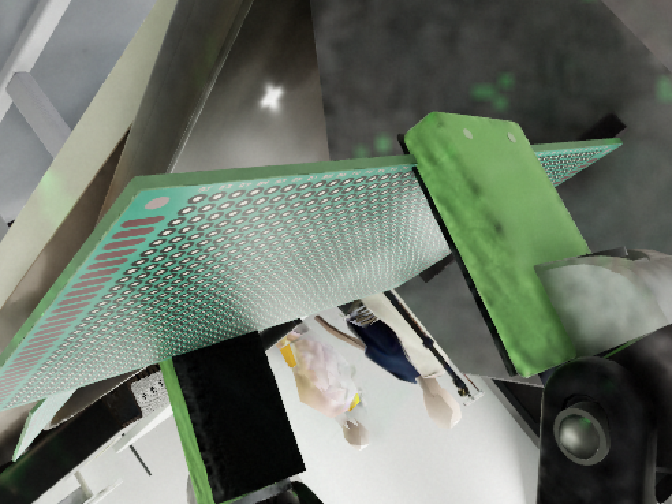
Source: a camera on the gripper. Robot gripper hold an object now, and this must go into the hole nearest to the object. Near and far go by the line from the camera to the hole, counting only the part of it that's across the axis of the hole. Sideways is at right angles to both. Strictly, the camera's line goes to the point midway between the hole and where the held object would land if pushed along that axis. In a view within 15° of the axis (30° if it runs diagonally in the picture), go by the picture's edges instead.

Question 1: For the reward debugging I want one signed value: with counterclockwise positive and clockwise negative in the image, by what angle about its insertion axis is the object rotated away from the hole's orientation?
-3°

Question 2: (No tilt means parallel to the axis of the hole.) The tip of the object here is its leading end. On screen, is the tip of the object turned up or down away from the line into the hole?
down

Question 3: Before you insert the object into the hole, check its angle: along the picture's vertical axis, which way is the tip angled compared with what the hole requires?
Down

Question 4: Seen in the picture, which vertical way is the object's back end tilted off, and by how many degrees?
Up, 14°
